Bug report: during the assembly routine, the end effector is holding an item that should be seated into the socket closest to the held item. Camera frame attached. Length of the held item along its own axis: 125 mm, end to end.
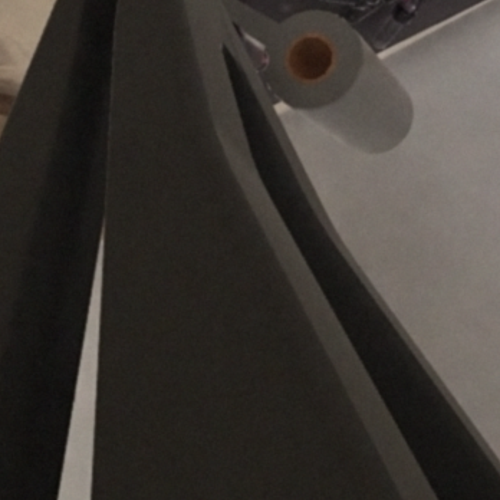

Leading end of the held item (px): (259, 62)
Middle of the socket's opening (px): (310, 58)
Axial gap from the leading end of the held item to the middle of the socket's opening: 11.2 mm
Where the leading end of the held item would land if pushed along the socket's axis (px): (284, 80)
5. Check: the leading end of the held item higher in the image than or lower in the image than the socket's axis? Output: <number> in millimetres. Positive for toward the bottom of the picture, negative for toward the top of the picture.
3.2
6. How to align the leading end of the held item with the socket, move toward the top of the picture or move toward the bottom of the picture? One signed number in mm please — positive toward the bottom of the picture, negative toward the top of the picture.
-3.2
